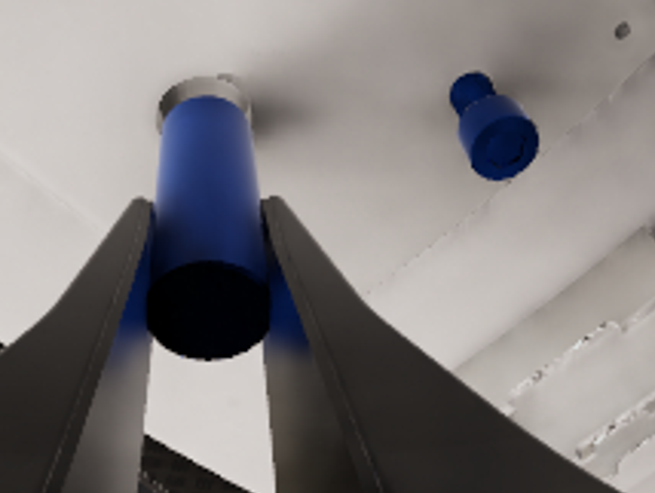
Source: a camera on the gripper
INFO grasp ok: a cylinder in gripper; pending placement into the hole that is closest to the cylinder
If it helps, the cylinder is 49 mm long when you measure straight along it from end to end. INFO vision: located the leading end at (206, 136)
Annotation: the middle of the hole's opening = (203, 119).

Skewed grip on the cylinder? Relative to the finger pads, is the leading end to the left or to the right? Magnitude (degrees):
0°
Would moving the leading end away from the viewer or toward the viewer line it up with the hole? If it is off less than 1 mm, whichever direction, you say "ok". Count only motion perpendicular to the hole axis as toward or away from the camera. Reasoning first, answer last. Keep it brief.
Leading end at (206, 136), hole at (203, 119)
Gap along the axis ≈ 5.0 mm
Pushed straight in, it lands at (206, 121)
Its miss has a component of 2.1 px away from the viewer
Scale that way ≈ 4.86 px/mm
Offset = 2.1 / 4.86 = 0.4 mm
Answer: ok
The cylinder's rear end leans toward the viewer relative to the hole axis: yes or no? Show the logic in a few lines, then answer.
If it were straight, the cylinder would be seen about 30° from end-on
It's seen about 26° from end-on
Its rear end leans 30 - 26 = 4° toward the viewer, so its leading end points away from the viewer
Answer: yes
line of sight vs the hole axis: 29°
